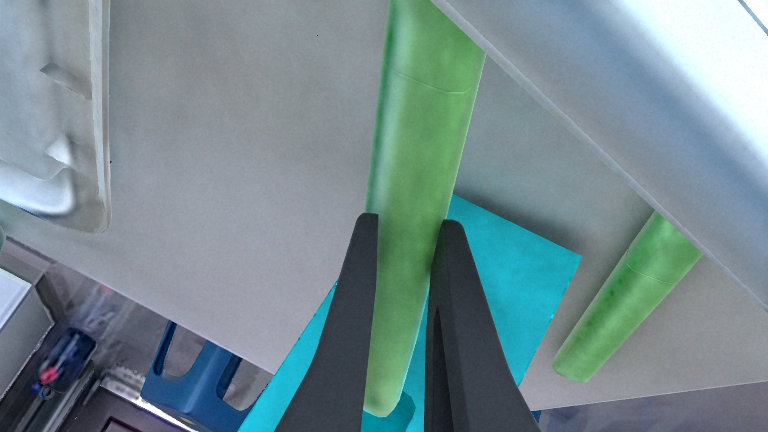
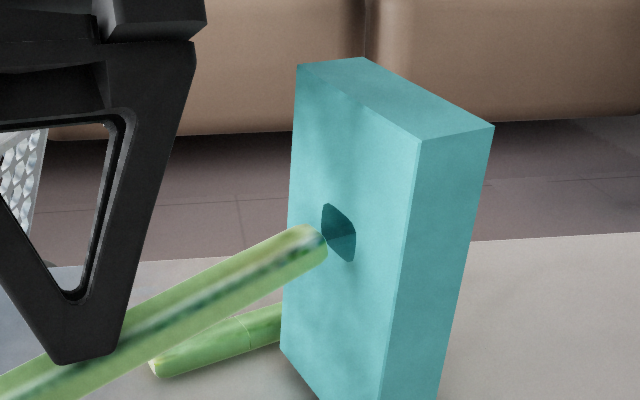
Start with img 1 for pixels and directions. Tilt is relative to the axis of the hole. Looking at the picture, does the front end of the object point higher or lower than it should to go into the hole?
lower
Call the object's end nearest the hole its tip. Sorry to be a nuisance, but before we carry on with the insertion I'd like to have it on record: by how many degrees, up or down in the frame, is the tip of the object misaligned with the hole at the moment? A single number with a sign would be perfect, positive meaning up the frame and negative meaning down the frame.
-13°
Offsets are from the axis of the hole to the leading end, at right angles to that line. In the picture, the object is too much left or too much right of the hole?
Too much left
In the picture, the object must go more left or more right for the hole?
More right
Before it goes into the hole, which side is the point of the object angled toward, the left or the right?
It's angled toward the left.
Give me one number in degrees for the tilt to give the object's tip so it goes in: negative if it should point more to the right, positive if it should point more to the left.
-6°
